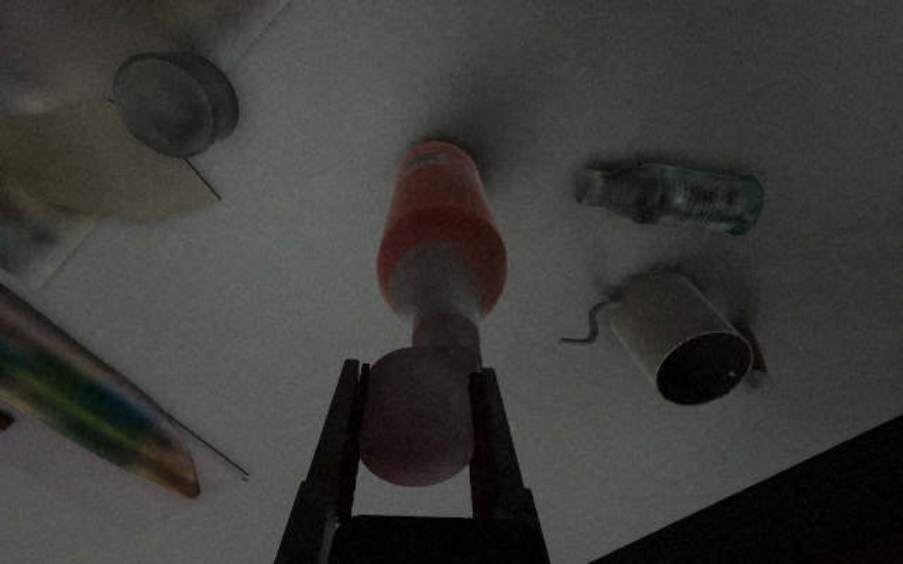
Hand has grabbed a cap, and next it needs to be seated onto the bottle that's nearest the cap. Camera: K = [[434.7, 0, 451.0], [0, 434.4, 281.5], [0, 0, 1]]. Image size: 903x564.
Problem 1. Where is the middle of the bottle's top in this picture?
(448, 372)
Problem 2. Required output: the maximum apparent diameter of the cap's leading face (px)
107 px
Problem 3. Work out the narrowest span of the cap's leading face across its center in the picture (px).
80 px
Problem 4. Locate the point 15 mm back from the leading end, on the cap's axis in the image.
(417, 428)
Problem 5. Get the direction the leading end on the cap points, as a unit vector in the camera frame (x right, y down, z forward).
[-0.05, -0.48, 0.87]
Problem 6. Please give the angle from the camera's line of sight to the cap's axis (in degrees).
43°
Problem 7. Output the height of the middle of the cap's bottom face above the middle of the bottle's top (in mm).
13.7 mm
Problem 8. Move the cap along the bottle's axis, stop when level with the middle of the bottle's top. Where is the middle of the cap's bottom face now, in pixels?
(418, 359)
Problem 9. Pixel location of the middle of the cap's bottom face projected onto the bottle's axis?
(450, 402)
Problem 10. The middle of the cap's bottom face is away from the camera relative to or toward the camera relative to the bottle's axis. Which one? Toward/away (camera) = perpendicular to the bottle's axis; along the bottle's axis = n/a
Toward
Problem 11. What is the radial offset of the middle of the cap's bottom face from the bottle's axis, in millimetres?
11.3 mm
